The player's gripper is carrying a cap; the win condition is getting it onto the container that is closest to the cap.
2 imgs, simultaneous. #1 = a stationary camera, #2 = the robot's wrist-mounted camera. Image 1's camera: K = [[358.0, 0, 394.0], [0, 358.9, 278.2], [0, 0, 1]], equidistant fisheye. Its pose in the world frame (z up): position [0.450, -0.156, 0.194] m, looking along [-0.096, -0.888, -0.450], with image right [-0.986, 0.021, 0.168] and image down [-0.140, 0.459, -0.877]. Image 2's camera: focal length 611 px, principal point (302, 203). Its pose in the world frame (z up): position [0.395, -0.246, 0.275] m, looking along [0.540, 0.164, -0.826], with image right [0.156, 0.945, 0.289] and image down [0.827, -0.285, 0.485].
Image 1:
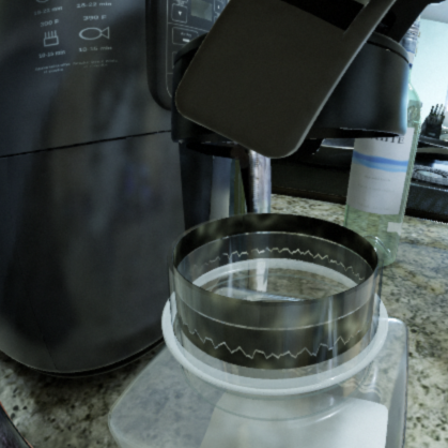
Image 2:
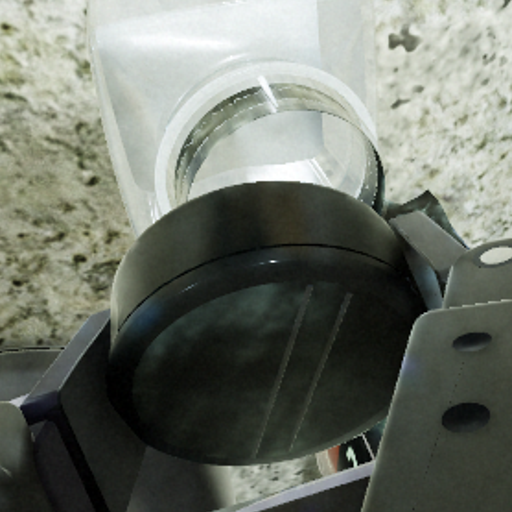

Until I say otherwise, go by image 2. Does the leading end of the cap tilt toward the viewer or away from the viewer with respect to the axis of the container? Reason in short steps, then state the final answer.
Leading end at (262, 294)
10 mm back along its center line: (270, 336)
If it were straight, that would be at (275, 329)
The difference has a component of 4.3 px away from the viewer
At about 4.16 px/mm, that's 4.3 / 4.16 = 1.0 mm
Its rear end leans asin(1.0 / 10) = 6° that way, so its leading end points toward the viewer
Final answer: toward
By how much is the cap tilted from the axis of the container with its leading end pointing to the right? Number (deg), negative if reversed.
8
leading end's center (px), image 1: (288, 135)
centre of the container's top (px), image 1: (275, 246)
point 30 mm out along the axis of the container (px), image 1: (286, 107)
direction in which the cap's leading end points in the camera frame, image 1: [-0.04, 0.94, 0.34]
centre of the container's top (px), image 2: (290, 207)
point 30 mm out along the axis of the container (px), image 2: (335, 288)
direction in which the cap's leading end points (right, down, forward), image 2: [-0.18, -0.62, 0.76]
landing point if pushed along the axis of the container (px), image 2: (237, 231)
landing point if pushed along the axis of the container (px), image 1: (281, 226)
